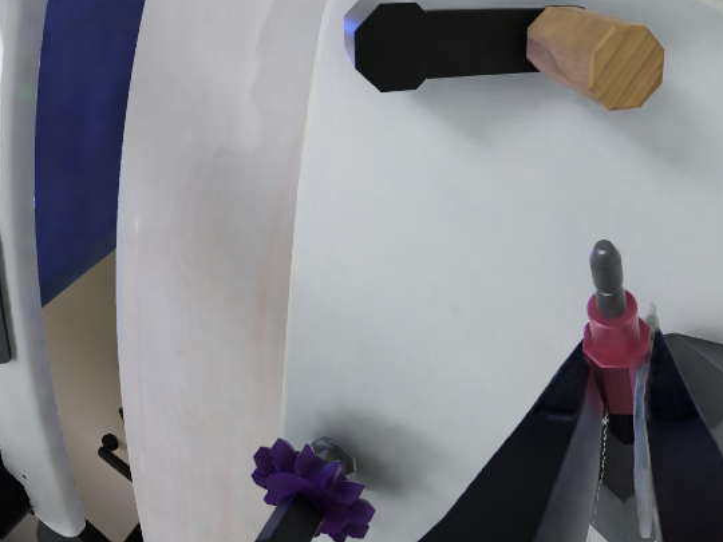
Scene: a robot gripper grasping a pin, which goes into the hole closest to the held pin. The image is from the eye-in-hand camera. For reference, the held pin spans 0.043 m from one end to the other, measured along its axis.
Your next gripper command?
Swing the pin's tail end 11.2° farther from the camera, pivoting on its leading end. Shift the pin 2.3 mm right and 2.6 mm farther from the camera. Then guide it straight in.
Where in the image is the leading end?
[624, 388]
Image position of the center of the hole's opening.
[638, 417]
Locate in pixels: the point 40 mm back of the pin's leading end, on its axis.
[605, 259]
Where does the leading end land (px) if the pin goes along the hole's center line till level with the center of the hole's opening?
[627, 429]
